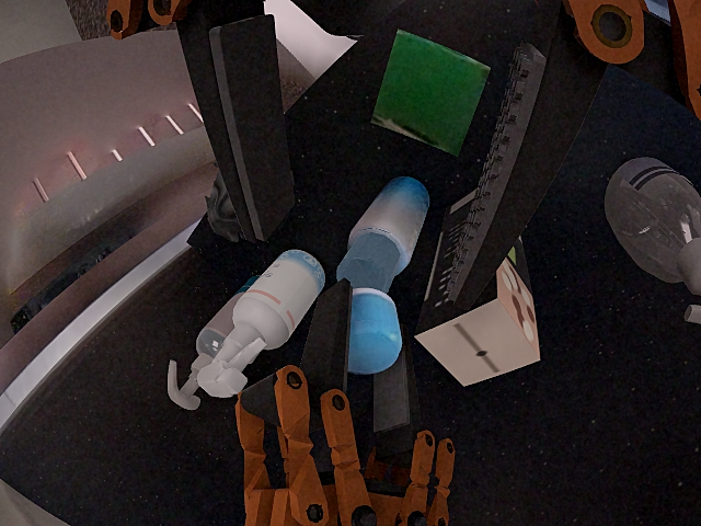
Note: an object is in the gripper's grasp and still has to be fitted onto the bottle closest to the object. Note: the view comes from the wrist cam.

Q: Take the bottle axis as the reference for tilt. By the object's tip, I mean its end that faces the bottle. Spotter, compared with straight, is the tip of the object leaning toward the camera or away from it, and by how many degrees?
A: Away from the camera, 9.3°
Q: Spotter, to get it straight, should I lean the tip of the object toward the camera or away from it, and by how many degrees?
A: Toward the camera, 9.3°
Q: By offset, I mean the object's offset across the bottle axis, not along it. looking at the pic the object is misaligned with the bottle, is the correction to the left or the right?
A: to the left
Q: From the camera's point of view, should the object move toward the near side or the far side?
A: Toward the near side.
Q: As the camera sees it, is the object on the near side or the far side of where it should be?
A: the far side
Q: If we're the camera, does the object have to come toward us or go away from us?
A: toward us
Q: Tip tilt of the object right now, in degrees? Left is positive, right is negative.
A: +19.8°
